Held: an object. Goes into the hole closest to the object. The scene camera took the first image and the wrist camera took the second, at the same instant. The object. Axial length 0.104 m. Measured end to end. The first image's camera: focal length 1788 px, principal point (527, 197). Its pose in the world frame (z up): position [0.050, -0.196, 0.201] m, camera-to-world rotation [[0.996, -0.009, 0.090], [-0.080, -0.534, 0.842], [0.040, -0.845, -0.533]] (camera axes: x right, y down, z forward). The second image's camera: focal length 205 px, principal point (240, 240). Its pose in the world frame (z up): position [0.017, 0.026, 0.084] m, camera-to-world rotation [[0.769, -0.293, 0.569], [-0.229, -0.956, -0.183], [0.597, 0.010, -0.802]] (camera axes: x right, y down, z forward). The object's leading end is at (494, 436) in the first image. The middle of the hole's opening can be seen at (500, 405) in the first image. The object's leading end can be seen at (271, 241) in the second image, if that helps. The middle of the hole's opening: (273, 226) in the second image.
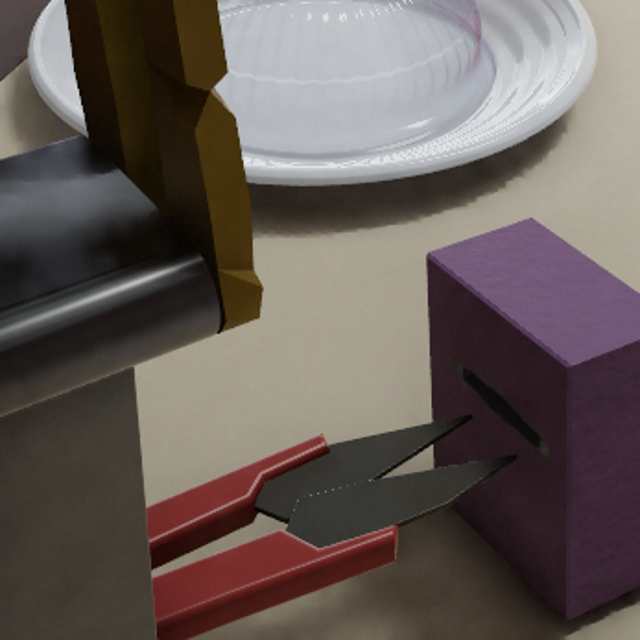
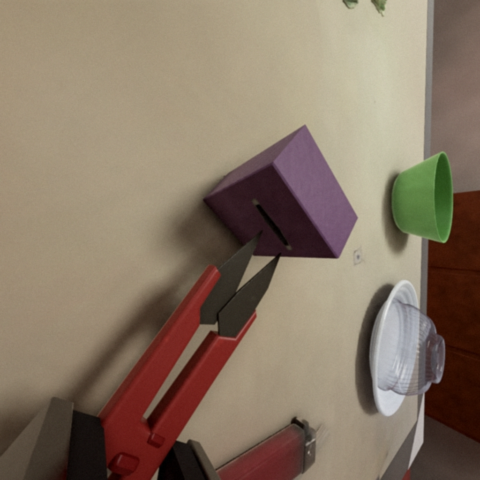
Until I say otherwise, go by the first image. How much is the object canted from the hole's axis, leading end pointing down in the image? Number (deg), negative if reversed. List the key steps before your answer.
Leading end at (494, 436)
50 mm back along its center line: (181, 558)
If it were straight, that would be at (183, 561)
The difference has a component of 3.2 px up in the image
At about 7.49 px/mm, that's 3.2 / 7.49 = 0.4 mm
Its back end leans asin(0.4 / 50) = 0° that way
Answer: 0
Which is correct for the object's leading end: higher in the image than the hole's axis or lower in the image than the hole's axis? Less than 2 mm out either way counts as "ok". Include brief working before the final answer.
Leading end at (494, 436), hole at (500, 405)
Gap along the axis ≈ 3.7 mm
Pushed straight in, it lands at (515, 427)
Its miss has a component of 25.9 px down in the image
Scale that way ≈ 6.72 px/mm
Offset = 25.9 / 6.72 = 3.9 mm
Answer: Lower
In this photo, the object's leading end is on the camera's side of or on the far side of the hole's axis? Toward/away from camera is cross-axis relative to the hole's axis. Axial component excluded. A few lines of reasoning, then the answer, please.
The first image: leading end at (494, 436), hole at (500, 405)
The second image: leading end at (271, 241), hole at (273, 226)
Let g be the gap along the axis, d the offset away from the first image's camera, and s the offset downward in the first image
s ≈ 3.9 mm
In the first image it looks 2.3 mm out along the axis: 0.89 g + 0.45 d = 2.3
In the second image it looks 2.8 mm across the axis (right is positive): -0.98 d + 0.18 s = 2.8
Solving: g = 3.7 mm, d = -2.1 mm
Answer: Camera's side
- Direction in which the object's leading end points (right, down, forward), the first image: [0.83, -0.27, 0.48]
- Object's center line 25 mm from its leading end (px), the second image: (232, 298)
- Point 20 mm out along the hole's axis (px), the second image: (243, 269)
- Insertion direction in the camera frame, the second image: [0.56, -0.73, 0.40]
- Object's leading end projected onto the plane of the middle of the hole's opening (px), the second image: (276, 234)
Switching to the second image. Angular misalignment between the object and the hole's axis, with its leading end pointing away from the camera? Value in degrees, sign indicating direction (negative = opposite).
0
